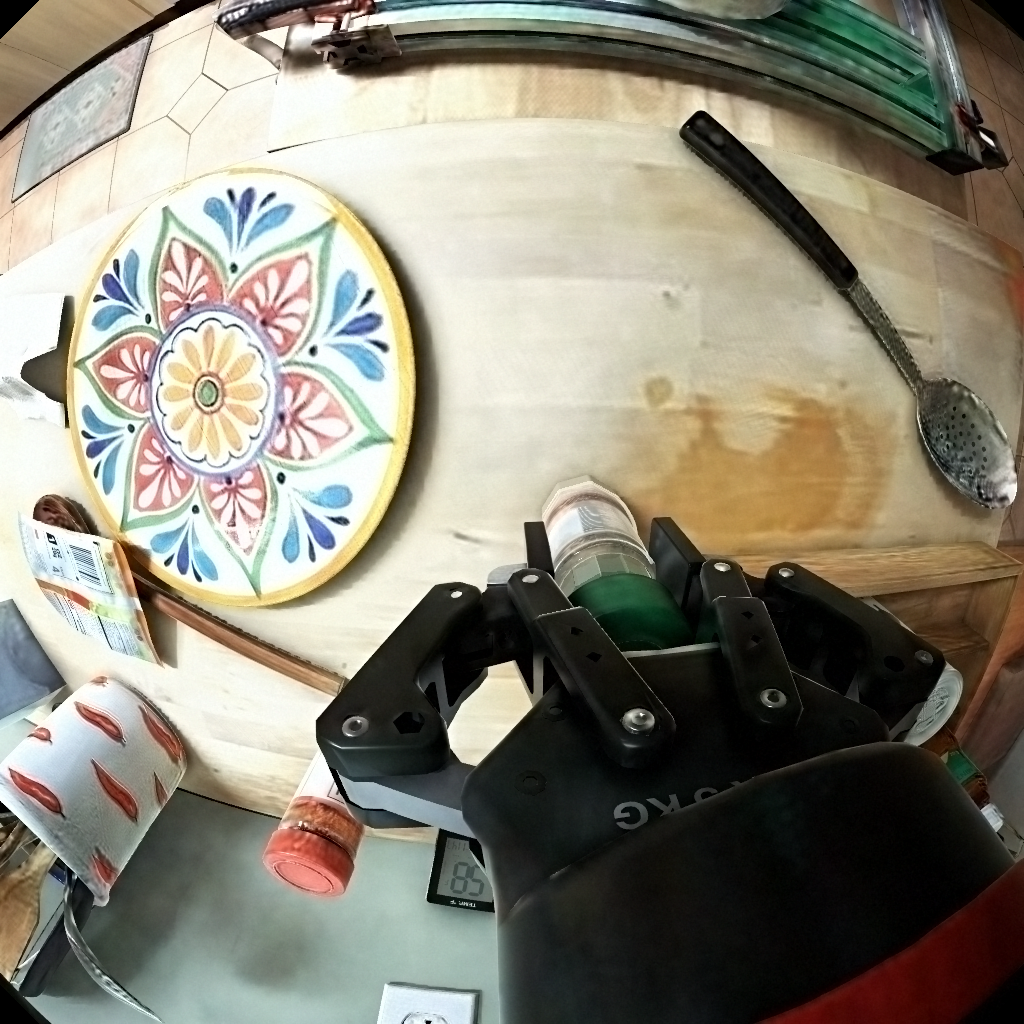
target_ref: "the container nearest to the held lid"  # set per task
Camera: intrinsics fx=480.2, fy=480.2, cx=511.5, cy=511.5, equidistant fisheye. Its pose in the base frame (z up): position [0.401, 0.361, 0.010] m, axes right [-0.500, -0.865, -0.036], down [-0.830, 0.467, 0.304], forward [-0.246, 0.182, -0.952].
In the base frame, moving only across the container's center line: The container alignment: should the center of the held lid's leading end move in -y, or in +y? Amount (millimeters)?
0 mm
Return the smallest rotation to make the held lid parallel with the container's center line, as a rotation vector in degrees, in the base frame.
[2, 9, 0]
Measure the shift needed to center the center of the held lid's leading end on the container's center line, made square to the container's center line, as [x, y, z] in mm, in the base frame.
[-2.2, 0.4, 0.0]
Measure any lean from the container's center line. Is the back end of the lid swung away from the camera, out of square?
Yes
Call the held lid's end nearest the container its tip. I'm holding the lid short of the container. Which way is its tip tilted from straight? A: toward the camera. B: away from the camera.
A
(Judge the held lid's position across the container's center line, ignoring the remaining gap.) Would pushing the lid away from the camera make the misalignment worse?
No
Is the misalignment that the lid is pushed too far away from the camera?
No
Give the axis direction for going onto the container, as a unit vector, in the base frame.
[0.00, 0.00, -1.00]
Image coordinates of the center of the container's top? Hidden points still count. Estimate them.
(613, 618)
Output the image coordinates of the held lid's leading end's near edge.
(600, 576)
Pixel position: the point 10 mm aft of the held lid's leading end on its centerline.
(622, 648)
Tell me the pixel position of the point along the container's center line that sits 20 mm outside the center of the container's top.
(623, 653)
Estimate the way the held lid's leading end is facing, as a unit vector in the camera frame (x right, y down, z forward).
[-0.01, -0.44, 0.90]
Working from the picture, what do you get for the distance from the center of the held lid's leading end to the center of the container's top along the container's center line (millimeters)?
9
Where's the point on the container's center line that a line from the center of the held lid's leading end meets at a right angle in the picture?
(617, 632)
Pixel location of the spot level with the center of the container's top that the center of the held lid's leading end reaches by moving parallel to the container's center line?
(611, 613)
